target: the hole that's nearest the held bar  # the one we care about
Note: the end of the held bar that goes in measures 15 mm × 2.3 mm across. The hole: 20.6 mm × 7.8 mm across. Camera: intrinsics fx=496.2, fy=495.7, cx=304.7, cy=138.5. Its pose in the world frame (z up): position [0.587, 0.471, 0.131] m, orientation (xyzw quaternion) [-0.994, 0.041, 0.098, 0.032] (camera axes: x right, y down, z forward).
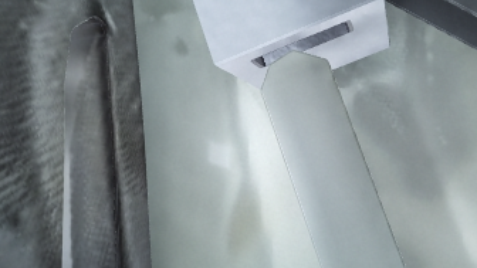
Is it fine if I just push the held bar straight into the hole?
Not yet. Move the held bar 4.1 mm right and 3.9 mm to the far side. Then guide it straight in.
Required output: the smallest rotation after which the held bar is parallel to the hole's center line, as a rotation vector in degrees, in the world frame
[2, 0, 0]
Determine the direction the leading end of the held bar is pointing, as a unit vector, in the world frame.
[-0.26, 0.96, -0.03]
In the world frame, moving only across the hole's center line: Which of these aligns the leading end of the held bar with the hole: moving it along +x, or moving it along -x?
+x
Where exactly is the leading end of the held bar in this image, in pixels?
(285, 54)
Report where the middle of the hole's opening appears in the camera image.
(302, 45)
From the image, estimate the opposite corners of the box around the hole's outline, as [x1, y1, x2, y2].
[253, 21, 350, 67]
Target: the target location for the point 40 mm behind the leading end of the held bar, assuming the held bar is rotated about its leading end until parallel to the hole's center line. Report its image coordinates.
(352, 243)
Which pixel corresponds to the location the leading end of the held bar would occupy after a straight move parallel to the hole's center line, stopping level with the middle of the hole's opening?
(282, 46)
